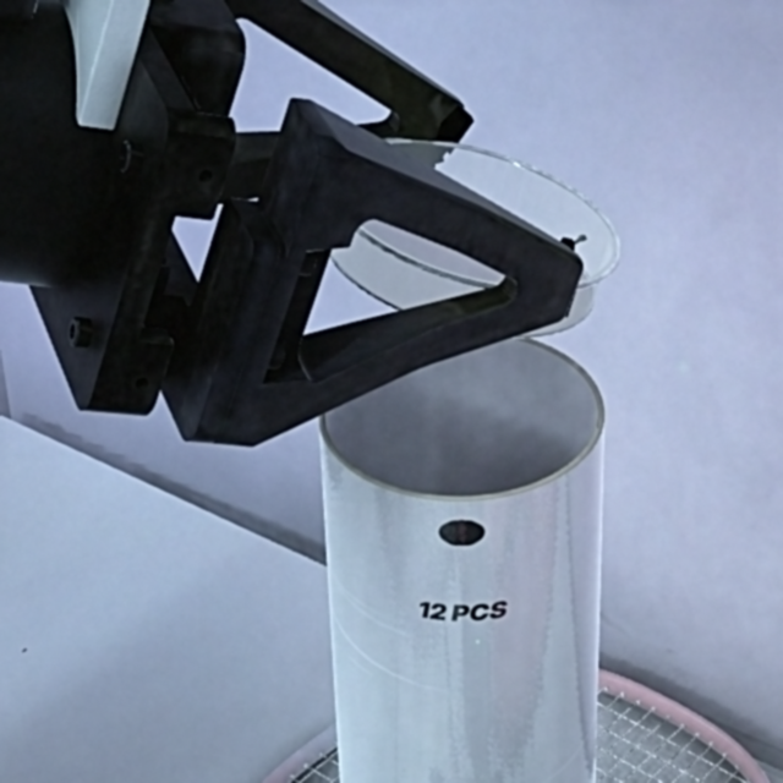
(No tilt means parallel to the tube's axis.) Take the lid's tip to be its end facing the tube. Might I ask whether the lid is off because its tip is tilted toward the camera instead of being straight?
Yes
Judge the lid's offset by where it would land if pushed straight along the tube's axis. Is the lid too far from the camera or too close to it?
Too close to the camera, by 0.9 mm.
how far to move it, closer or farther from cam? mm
farther, 0.9 mm
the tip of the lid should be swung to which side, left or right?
right
